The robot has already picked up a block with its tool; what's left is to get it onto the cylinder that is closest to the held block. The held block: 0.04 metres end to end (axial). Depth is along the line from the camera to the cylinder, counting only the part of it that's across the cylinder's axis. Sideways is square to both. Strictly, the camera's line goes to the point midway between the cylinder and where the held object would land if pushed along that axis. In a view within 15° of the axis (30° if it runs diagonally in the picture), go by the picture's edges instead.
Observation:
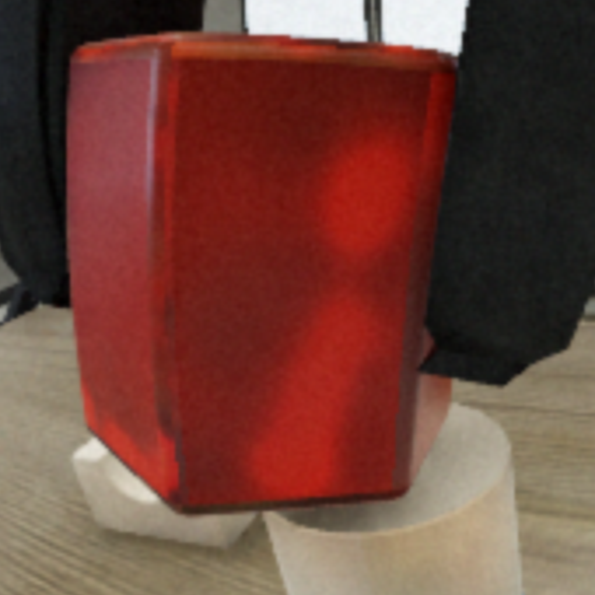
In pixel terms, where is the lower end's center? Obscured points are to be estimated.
(271, 425)

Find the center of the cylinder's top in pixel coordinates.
(381, 454)

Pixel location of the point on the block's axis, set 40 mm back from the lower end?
(287, 47)

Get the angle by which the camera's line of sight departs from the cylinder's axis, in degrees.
61 degrees

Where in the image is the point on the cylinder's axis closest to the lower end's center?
(375, 419)

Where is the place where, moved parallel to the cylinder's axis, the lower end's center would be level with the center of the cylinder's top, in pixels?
(279, 459)

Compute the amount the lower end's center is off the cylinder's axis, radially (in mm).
12.1 mm
